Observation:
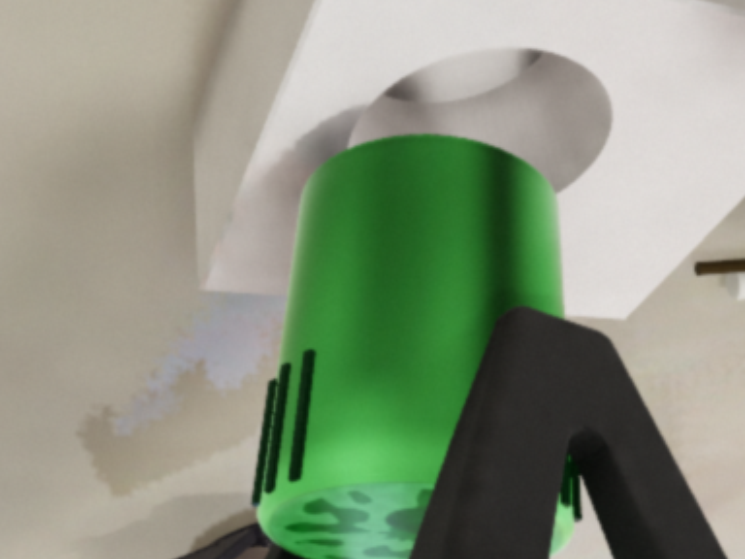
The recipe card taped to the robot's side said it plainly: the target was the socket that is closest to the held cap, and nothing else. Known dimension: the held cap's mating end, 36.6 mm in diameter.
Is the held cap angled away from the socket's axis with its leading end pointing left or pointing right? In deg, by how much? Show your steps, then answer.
Leading end at (429, 213)
30 mm back along its center line: (420, 412)
If it were straight, that would be at (469, 407)
The difference has a component of 48.5 px left
At about 8.05 px/mm, that's 48.5 / 8.05 = 6.0 mm
Its rear end leans asin(6.0 / 30) = 12° that way, so its leading end points right
=> right, 12°
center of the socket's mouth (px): (481, 144)
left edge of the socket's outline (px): (350, 174)
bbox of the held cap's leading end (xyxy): [301, 131, 559, 280]
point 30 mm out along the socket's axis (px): (525, 319)
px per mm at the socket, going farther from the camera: 4.2
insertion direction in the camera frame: [-0.17, -0.78, 0.60]
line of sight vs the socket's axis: 52°
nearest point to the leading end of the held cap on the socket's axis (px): (495, 201)
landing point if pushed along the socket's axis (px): (417, 155)
